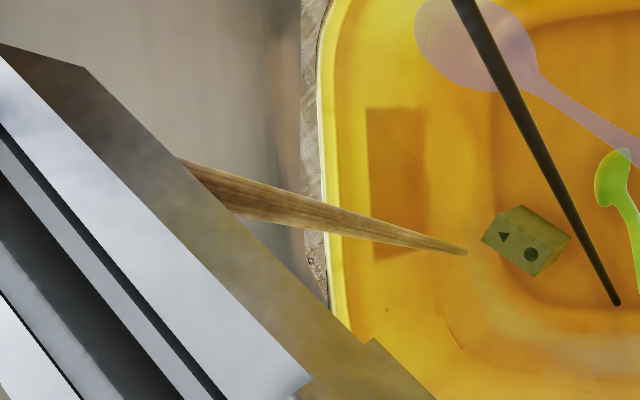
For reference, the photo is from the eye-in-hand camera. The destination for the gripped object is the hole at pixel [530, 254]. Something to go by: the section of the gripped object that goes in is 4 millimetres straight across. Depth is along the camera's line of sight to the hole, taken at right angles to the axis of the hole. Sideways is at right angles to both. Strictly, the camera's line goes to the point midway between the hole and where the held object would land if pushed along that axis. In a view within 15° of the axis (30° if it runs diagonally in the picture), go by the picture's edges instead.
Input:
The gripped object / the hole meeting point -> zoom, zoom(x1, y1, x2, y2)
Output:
zoom(440, 180, 600, 340)
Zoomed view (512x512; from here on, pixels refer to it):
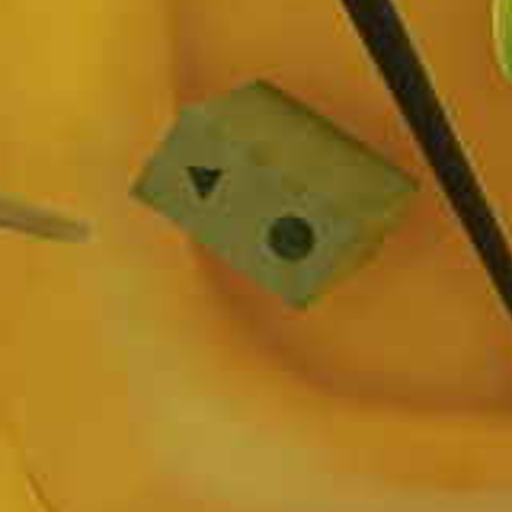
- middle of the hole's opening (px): [291, 238]
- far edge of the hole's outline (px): [270, 249]
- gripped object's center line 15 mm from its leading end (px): [41, 223]
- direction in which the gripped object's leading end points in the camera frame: [0.42, 0.13, 0.90]
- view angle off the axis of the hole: 16°
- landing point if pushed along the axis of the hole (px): [183, 182]
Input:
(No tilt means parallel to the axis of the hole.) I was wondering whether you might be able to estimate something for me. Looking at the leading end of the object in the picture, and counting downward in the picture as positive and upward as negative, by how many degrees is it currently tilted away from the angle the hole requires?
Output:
+8°
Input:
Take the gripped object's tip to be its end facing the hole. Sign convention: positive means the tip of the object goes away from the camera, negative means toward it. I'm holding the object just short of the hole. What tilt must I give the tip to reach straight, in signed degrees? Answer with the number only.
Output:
-10
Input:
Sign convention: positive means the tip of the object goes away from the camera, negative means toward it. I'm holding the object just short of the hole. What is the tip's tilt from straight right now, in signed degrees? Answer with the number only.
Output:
10
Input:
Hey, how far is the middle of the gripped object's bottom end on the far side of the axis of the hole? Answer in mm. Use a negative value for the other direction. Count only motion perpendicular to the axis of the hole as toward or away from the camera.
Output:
8.1
